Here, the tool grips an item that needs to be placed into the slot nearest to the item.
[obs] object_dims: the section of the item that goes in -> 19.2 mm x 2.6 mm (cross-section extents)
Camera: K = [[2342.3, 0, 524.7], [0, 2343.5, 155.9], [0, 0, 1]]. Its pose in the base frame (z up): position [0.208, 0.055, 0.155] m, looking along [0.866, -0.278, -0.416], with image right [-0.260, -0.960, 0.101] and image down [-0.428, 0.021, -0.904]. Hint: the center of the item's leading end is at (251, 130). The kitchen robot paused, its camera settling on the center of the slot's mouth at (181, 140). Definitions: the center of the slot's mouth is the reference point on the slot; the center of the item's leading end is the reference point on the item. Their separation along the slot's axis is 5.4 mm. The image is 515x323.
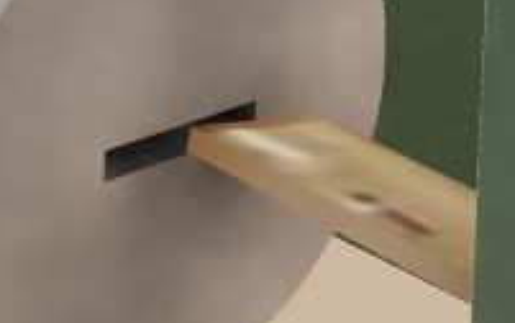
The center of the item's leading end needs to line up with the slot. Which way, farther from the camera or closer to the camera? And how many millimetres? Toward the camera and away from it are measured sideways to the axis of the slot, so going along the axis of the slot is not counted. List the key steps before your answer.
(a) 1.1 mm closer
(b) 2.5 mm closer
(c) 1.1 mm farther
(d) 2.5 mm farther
Leading end at (251, 130), slot at (181, 140)
Gap along the axis ≈ 5.4 mm
Pushed straight in, it lands at (214, 112)
Its miss has a component of 17.0 px farther from the camera
Scale that way ≈ 6.67 px/mm
Offset = 17.0 / 6.67 = 2.5 mm
So: b
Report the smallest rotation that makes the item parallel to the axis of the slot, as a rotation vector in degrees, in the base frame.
[0, 0, 1]
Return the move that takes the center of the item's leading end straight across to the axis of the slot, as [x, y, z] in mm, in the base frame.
[-2.4, 3.5, -1.8]
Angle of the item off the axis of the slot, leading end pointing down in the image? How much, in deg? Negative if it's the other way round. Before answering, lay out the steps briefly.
Leading end at (251, 130)
20 mm back along its center line: (396, 203)
If it were straight, that would be at (399, 201)
The difference has a component of 3.3 px down in the image
At about 10.65 px/mm, that's 3.3 / 10.65 = 0.3 mm
Its tail end leans asin(0.3 / 20) = 1° that way, so its leading end points up in the image
So: -1
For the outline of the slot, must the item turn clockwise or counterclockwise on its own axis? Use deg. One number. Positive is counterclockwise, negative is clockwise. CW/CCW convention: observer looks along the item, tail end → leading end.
12
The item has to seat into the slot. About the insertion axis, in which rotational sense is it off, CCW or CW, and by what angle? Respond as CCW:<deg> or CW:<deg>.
CW:12
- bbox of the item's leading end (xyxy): [179, 115, 320, 147]
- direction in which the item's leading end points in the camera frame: [-0.74, -0.35, 0.57]
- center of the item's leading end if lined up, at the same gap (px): (219, 158)
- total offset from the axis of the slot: 4.6 mm
